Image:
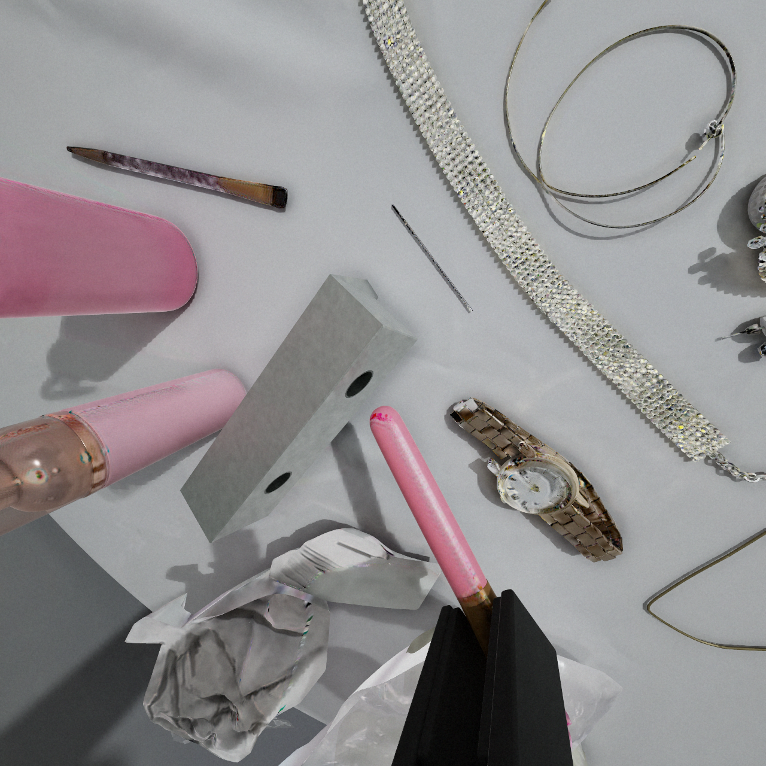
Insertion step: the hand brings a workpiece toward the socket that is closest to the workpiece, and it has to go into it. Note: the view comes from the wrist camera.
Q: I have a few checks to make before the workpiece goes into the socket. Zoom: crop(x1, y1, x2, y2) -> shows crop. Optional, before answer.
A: crop(280, 340, 510, 570)
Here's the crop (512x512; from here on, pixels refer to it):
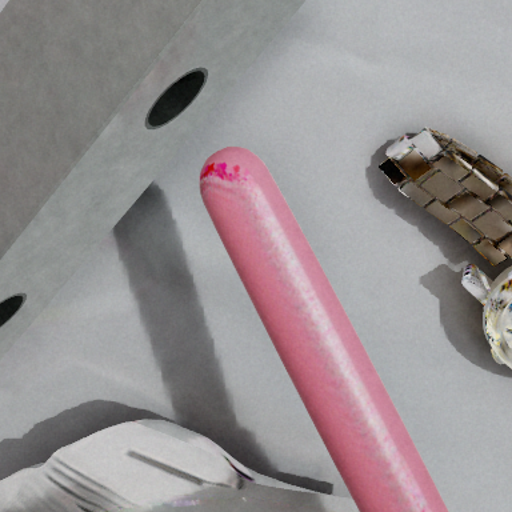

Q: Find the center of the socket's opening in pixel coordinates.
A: (176, 99)

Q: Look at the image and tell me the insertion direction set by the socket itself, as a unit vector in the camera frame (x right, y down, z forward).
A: [-0.65, -0.69, 0.32]

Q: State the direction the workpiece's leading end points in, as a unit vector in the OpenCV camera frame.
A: [-0.47, -0.85, 0.24]

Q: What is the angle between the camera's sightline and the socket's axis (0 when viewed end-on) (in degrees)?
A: 68 degrees

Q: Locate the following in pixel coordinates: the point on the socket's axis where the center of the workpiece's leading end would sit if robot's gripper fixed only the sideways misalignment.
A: (223, 149)

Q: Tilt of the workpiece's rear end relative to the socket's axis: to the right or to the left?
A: Left

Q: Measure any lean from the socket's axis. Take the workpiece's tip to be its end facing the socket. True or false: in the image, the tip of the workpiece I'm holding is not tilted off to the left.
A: True

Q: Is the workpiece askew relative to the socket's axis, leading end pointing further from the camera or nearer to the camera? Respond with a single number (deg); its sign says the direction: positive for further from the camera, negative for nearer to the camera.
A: -6

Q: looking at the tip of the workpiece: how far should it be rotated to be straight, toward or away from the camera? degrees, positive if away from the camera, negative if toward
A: +6°

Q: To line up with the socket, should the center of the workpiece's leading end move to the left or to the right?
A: Right

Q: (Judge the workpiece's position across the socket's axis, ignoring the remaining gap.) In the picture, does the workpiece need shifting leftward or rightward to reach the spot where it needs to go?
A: It needs shifting rightward.

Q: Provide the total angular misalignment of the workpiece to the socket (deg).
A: 15 degrees
